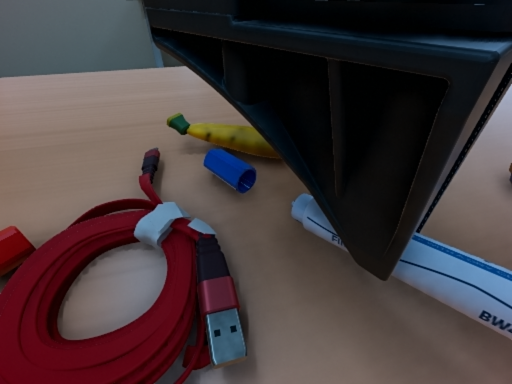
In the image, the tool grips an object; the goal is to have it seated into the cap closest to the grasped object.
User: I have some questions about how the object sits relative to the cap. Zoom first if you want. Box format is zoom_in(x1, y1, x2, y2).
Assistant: zoom_in(200, 120, 350, 270)
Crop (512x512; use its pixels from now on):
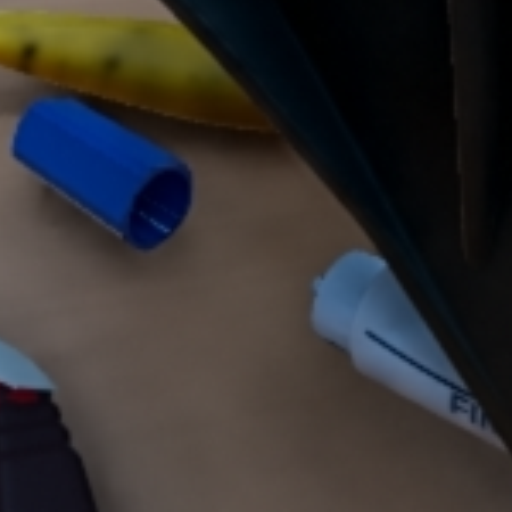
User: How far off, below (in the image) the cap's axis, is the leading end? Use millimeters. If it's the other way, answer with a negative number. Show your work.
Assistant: Leading end at x=315, y=282, cap at x=159, y=207
Gap along the axis ≈ 31.9 mm
Pushed straight in, it lands at x=166, y=190
Its miss has a component of 18.1 px up in the image
Scale that way ≈ 5.92 px/mm
Offset = 18.1 / 5.92 = 3.1 mm
So: -3.1
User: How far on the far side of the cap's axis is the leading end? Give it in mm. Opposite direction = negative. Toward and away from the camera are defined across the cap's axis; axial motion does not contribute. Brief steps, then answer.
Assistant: Leading end at x=315, y=282, cap at x=159, y=207
Gap along the axis ≈ 31.9 mm
Pushed straight in, it lands at x=166, y=190
Its miss has a component of 3.4 px closer to the camera
Scale that way ≈ 3.41 px/mm
Offset = 3.4 / 3.41 = 1.0 mm
So: -1.0
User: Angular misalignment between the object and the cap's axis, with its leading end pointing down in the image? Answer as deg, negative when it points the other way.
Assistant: 6
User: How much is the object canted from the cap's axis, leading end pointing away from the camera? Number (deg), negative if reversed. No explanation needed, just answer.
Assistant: 8
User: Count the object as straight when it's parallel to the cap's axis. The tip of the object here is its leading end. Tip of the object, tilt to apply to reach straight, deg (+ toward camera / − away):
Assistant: 8°
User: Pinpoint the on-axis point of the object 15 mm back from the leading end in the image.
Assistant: x=399, y=322
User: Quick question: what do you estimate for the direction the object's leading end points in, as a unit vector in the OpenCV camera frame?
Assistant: [-0.68, -0.34, 0.65]
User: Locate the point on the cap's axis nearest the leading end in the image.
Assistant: x=306, y=301
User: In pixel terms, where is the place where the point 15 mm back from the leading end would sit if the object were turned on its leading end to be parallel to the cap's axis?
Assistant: x=399, y=335
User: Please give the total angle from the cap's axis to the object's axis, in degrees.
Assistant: 10 degrees
